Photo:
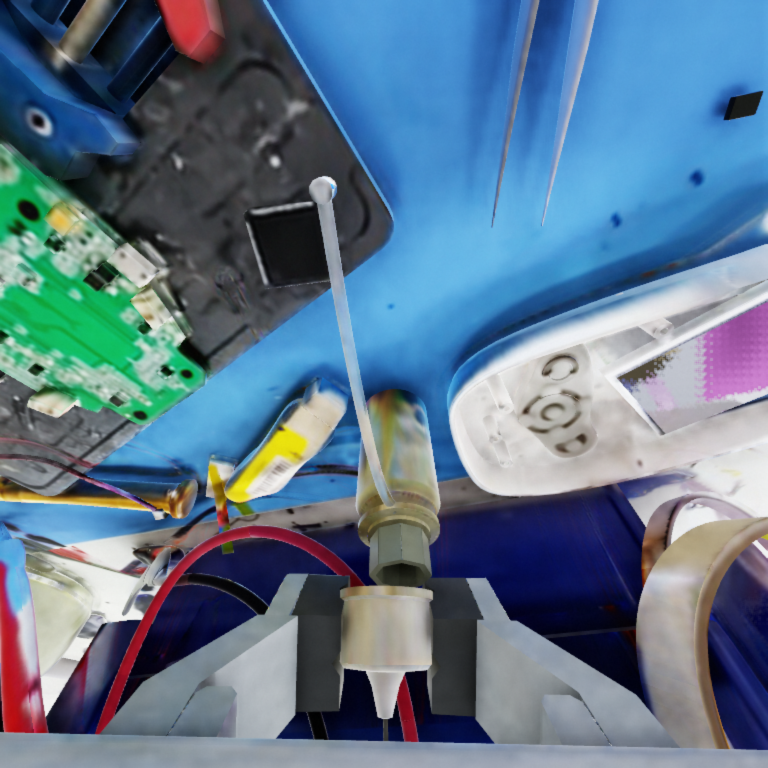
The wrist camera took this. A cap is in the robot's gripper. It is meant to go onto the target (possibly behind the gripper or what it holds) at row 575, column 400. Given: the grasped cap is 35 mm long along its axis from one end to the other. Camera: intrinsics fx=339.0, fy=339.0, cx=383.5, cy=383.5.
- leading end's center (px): (386, 591)
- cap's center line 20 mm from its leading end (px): (385, 723)
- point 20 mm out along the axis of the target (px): (405, 697)
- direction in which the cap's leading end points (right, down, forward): [0.02, -0.79, 0.61]
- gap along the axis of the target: 3.0 mm
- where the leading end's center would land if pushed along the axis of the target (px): (386, 577)
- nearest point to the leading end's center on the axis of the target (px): (401, 590)
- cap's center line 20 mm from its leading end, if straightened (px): (386, 722)
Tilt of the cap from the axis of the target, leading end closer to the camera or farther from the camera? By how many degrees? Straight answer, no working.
closer, 17°
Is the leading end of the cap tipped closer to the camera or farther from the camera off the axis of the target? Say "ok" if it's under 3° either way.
closer
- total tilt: 17°
